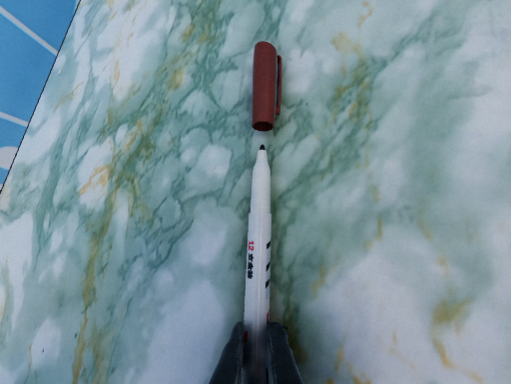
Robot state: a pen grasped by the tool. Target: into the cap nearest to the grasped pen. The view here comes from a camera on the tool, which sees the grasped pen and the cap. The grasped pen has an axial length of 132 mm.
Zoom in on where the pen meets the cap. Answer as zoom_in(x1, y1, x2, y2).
zoom_in(220, 110, 320, 210)
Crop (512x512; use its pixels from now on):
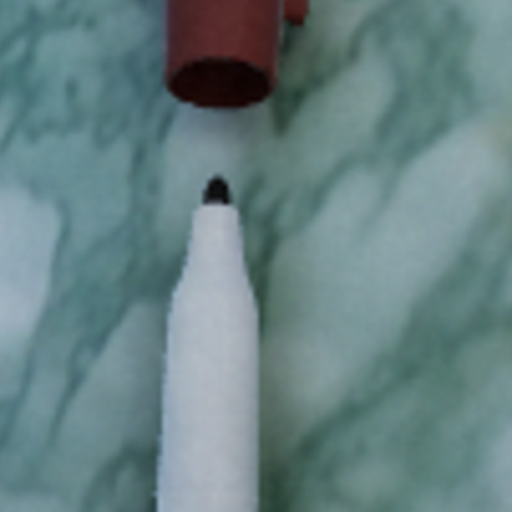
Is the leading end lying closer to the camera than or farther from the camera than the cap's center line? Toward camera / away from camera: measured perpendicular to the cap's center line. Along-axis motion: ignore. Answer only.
farther
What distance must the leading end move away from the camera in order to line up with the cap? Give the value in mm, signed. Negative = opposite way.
-2
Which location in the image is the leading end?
[218, 176]
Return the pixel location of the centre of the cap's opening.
[220, 85]
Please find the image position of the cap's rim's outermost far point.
[219, 108]
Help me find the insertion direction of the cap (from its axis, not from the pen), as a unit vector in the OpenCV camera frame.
[0.04, -0.98, 0.18]
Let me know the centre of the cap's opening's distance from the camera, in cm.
10.7 cm
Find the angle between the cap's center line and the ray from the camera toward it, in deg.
63 degrees
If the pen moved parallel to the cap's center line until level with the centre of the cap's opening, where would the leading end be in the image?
[220, 95]
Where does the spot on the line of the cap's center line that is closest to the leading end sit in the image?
[217, 167]
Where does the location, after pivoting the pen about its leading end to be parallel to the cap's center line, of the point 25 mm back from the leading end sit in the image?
[208, 443]
